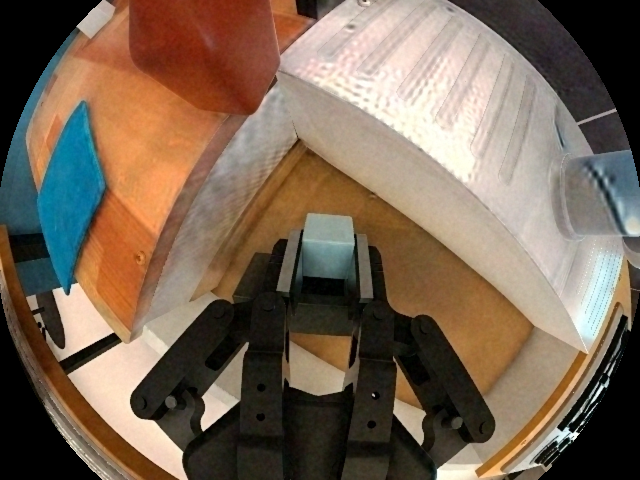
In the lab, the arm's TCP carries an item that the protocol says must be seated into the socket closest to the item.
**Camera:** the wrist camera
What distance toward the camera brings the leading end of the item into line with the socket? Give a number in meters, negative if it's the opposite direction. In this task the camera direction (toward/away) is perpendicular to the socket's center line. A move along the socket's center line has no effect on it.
0.0046
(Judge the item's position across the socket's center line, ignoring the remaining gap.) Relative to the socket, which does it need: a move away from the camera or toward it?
toward
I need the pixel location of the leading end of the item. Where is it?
(325, 262)
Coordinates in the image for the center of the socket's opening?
(323, 278)
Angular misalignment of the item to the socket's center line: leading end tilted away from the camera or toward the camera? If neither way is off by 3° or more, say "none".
Away
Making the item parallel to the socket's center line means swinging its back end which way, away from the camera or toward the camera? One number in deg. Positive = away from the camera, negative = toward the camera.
7
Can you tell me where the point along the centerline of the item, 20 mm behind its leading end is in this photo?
(328, 233)
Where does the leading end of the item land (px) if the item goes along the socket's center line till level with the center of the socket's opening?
(325, 273)
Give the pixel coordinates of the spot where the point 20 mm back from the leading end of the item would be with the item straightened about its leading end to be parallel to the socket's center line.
(327, 230)
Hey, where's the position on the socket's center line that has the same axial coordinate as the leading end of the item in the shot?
(324, 267)
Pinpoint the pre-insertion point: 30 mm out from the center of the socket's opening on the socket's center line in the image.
(326, 230)
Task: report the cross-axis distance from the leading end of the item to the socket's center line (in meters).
0.0046 m
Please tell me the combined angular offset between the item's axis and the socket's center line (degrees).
7°
